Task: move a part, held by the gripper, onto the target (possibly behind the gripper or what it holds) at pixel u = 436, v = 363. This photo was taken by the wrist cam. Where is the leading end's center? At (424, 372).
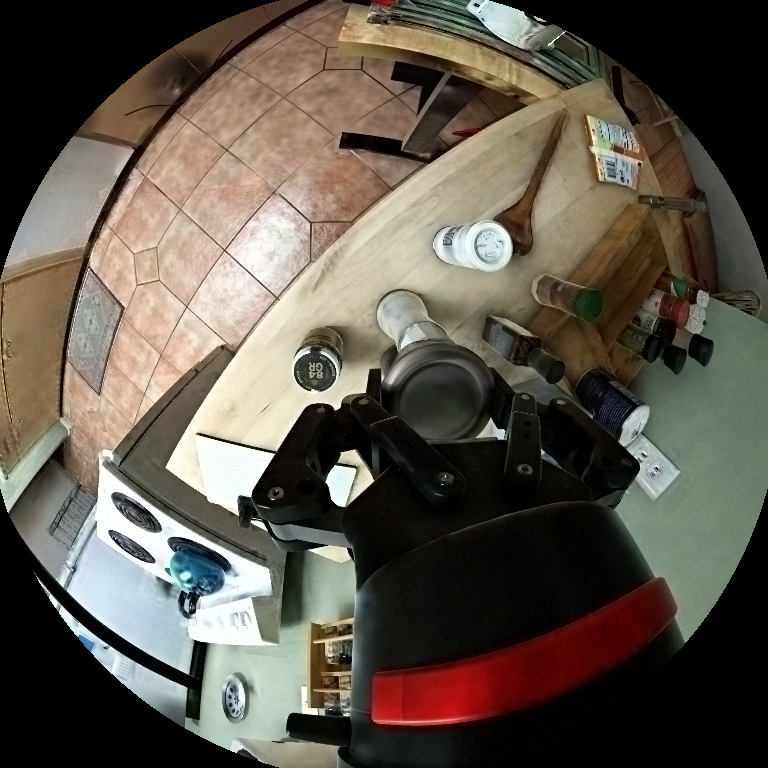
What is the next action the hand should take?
Swing the part's rear end 6 degrees right and 9 degrees down in the image, pivoting on its leading end. Shift the part 11.2 mm right and 2.7 mm up in the image. Then slide it straight on.
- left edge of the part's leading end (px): (390, 372)
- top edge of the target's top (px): (438, 337)
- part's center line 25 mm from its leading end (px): (429, 383)
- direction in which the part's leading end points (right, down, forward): [-0.01, -0.32, 0.95]
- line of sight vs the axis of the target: 29 degrees
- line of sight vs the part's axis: 18 degrees
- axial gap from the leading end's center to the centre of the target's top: 8.2 mm
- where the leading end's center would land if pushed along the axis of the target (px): (421, 367)
